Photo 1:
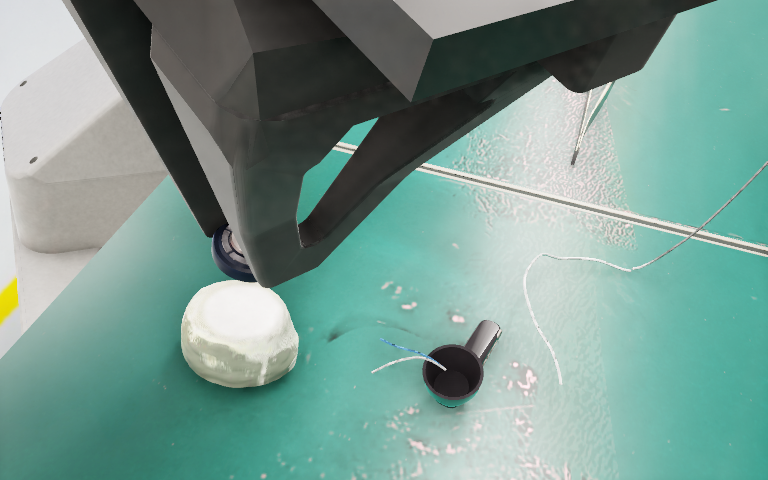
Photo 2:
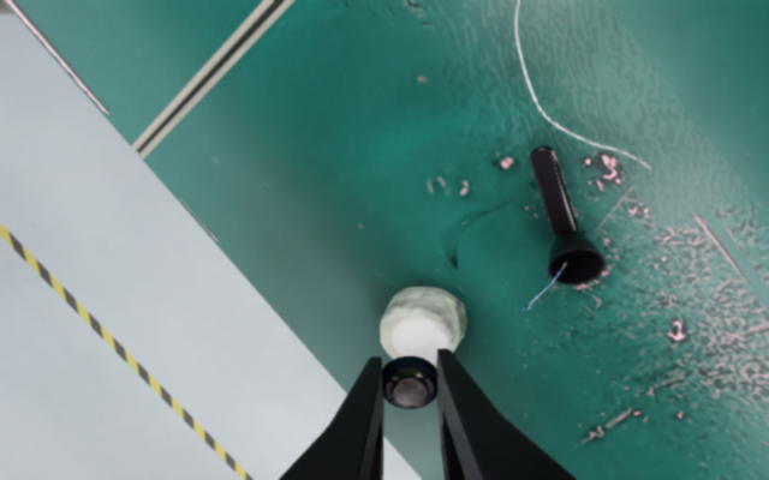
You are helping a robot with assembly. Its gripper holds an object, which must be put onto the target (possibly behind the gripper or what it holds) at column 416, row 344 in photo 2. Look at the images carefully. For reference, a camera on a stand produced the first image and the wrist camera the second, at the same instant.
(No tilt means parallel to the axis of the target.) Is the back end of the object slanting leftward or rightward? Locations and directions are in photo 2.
It slants rightward.

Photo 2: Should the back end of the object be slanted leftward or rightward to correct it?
It should be slanted leftward.

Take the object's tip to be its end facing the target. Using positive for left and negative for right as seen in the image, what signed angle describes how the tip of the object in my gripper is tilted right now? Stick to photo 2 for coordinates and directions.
13°

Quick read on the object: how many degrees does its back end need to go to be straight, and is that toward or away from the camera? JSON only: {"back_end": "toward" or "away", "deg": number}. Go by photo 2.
{"back_end": "away", "deg": 3}

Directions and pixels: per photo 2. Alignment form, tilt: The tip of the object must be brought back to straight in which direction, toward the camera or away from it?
The tip must be brought back 3° toward the camera.

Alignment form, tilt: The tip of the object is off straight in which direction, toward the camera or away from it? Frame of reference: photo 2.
The tip is off straight by 3° away from the camera.

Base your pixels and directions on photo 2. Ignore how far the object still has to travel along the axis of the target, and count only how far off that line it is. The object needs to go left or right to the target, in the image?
Left

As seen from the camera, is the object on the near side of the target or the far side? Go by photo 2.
near
